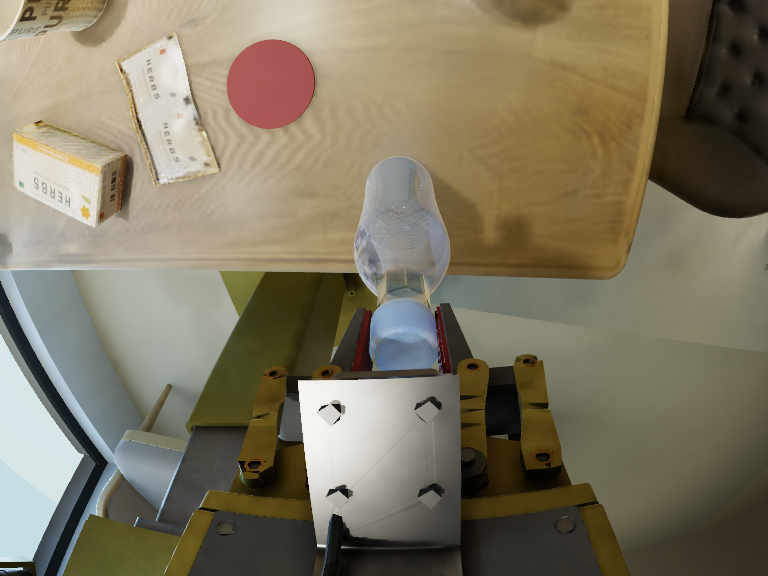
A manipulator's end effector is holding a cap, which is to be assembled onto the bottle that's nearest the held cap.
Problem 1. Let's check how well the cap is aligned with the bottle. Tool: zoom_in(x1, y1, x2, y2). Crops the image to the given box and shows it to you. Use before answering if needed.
zoom_in(350, 260, 460, 370)
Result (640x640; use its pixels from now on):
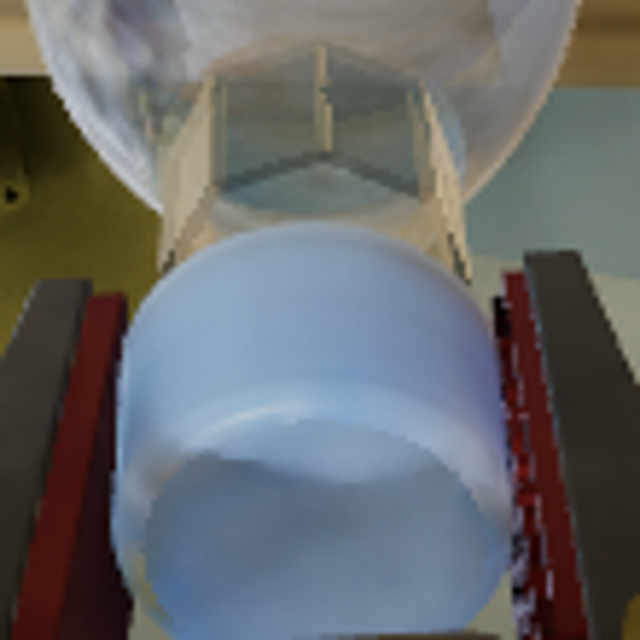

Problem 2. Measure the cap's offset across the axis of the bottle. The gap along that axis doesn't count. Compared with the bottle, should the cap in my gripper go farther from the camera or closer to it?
It should go closer to the camera.

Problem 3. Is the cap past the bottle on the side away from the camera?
Yes
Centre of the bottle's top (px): (316, 281)
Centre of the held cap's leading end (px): (310, 372)
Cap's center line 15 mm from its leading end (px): (313, 489)
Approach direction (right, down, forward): [0.03, -0.53, 0.85]
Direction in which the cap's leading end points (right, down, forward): [0.02, -0.54, 0.84]
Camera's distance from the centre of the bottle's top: 19.1 cm
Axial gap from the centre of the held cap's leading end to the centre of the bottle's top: 6 mm
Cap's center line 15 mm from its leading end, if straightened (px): (311, 487)
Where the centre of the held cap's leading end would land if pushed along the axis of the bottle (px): (309, 330)
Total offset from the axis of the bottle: 5 mm
